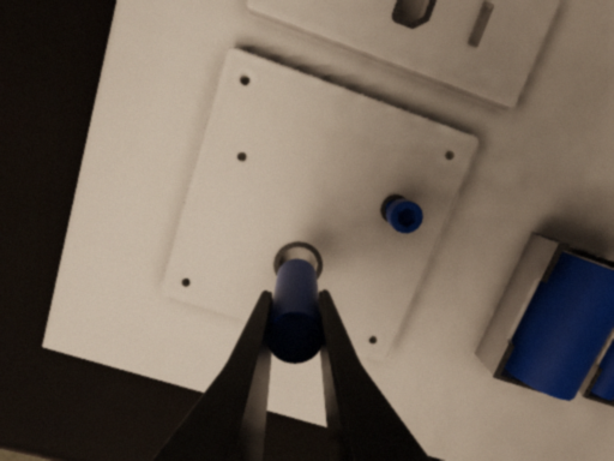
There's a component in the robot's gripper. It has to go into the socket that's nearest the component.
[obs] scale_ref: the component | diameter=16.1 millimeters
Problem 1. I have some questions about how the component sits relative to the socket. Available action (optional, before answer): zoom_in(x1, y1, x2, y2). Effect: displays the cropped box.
zoom_in(220, 240, 380, 400)
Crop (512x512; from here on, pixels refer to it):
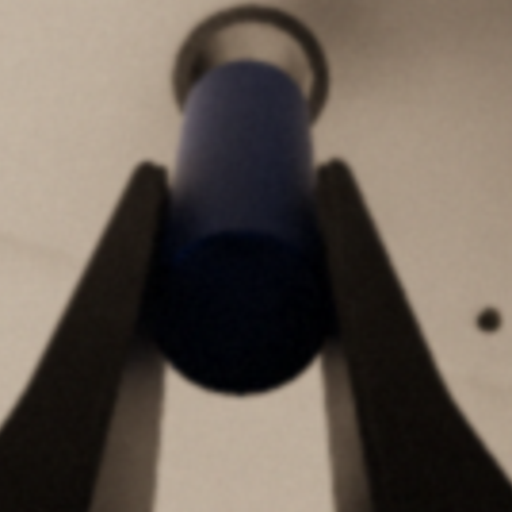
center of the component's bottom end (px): (246,118)
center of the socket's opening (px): (251,81)
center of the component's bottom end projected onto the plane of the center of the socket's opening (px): (246,81)
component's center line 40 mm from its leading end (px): (241,266)
